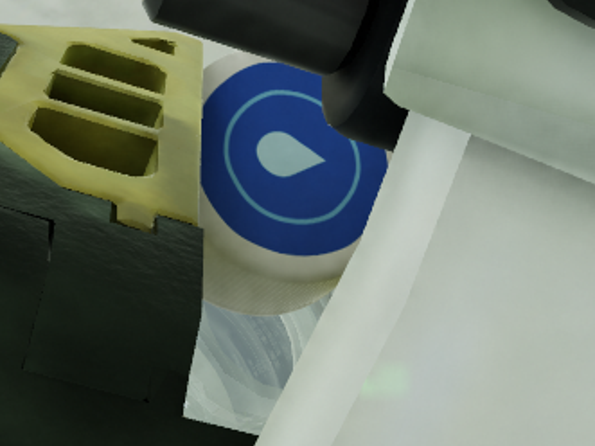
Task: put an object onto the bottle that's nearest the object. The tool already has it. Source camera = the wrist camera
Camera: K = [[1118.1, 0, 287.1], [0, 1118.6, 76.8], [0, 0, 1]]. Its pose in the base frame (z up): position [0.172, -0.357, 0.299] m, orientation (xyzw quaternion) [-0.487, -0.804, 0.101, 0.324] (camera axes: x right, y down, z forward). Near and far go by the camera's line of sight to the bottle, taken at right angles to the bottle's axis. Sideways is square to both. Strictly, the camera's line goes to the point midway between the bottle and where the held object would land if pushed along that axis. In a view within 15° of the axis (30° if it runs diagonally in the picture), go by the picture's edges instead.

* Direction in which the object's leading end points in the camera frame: [-0.34, 0.42, 0.84]
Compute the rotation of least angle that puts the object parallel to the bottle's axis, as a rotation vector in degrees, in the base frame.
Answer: [-3, -6, 0]
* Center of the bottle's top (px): (286, 301)
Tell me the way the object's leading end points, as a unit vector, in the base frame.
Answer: [-0.11, 0.06, -0.99]
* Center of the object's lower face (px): (253, 198)
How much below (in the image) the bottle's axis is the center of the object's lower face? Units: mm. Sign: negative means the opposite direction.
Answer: -12.8
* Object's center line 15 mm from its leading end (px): (292, 156)
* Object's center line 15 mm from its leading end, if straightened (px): (303, 148)
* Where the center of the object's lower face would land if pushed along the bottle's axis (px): (242, 209)
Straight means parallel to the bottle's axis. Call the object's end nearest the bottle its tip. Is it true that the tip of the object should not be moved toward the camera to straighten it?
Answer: No
